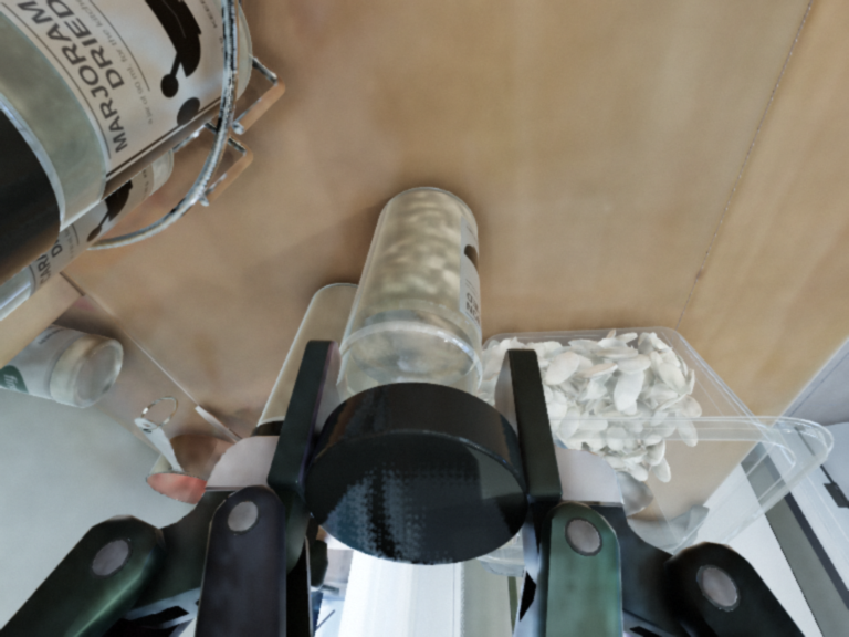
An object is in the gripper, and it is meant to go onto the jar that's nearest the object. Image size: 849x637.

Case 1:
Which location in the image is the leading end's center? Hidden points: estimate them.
(419, 456)
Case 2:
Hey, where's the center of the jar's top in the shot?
(403, 412)
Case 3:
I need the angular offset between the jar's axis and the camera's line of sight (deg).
59.1
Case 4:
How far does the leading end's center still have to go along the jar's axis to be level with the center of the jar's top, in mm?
15.6 mm
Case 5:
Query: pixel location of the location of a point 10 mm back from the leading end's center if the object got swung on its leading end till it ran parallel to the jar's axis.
(414, 502)
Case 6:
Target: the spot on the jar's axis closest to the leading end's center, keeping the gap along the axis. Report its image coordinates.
(395, 469)
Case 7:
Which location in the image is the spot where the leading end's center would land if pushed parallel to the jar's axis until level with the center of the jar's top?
(425, 397)
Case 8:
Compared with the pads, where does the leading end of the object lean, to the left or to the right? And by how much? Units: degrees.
1.7° right
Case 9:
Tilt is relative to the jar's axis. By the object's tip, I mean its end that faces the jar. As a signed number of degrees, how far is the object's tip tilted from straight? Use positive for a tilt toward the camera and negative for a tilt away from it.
-12.8°
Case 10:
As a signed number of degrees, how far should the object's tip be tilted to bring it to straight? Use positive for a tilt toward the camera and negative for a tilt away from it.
+12.8°
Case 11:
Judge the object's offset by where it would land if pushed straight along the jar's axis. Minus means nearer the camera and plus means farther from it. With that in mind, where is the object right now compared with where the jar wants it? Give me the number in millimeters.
-8.5 mm
